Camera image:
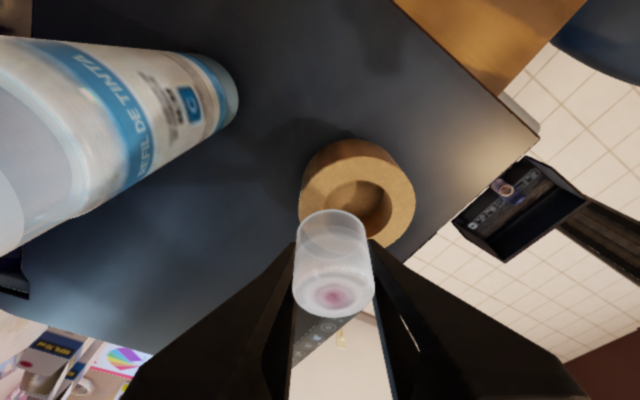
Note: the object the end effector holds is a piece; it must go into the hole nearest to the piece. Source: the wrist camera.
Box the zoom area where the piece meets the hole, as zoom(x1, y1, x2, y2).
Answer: zoom(250, 160, 440, 350)
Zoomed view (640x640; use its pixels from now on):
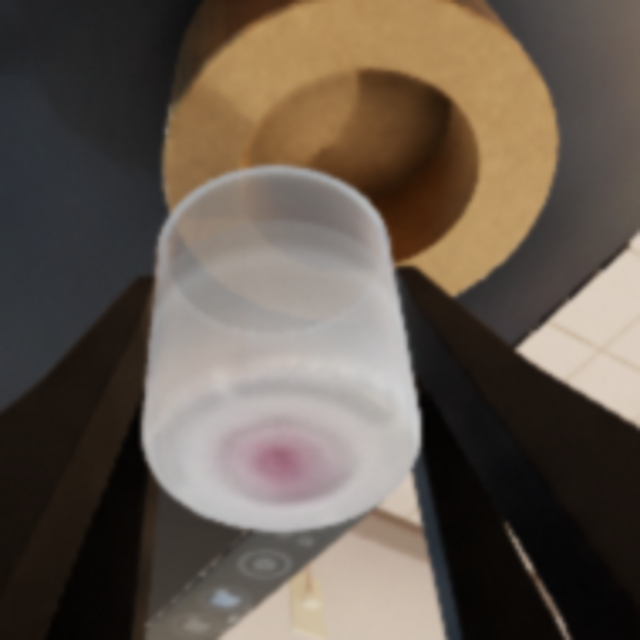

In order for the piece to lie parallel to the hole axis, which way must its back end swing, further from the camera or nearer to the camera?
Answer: Nearer

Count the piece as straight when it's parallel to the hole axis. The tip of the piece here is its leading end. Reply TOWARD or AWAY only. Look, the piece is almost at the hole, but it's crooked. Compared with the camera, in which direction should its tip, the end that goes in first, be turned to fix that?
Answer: AWAY

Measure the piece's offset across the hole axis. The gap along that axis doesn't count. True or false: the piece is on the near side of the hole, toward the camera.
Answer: False

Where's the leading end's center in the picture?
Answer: [273, 258]

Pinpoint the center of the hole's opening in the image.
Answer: [358, 177]

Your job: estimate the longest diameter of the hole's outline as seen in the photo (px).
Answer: 242 px

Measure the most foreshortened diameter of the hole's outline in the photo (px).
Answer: 200 px

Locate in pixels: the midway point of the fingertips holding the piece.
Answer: [276, 303]

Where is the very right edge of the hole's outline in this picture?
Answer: [480, 160]

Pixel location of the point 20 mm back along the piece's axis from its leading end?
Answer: [278, 360]

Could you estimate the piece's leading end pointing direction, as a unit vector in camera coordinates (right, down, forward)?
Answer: [0.01, -0.55, 0.84]

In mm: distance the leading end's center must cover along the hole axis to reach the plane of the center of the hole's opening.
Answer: 13.4 mm

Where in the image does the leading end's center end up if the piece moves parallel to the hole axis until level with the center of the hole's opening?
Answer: [270, 207]

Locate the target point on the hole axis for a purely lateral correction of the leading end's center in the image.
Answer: [370, 226]

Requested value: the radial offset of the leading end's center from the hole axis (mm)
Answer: 15.6 mm
